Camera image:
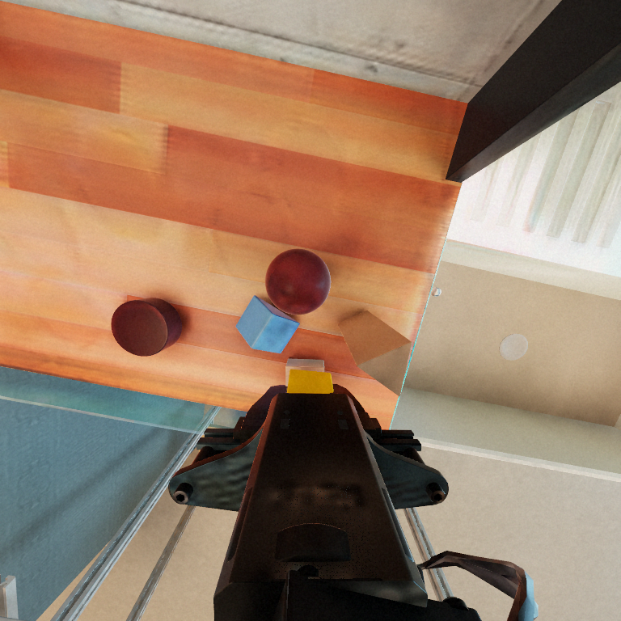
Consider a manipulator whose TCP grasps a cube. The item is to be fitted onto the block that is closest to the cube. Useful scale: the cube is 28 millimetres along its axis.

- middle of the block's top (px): (304, 384)
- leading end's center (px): (307, 386)
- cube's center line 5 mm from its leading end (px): (308, 391)
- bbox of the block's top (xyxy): [284, 365, 324, 403]
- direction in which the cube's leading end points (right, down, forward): [-0.01, -0.36, 0.93]
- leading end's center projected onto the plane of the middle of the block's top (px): (308, 382)
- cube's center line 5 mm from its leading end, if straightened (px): (307, 390)
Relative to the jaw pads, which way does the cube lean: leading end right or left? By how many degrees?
Hard to tell from this view: somewhere between 24° left and 4° right. I'd look again from closer, or from another side.
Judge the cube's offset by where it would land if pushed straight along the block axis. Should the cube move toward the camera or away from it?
away
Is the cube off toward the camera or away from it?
toward
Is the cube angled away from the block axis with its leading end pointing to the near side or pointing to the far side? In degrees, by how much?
near side, 11°
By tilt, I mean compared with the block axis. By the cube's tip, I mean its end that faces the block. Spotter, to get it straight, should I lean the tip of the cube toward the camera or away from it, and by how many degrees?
Away from the camera, 11°
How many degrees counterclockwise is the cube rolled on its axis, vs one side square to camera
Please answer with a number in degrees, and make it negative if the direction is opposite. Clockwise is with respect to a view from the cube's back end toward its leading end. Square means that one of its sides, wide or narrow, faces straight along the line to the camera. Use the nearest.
-7
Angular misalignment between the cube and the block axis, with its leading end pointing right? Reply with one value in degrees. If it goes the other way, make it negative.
-2
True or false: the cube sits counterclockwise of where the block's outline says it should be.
False.
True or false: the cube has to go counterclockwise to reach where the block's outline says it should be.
True.
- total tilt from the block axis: 11°
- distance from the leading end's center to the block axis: 3 mm
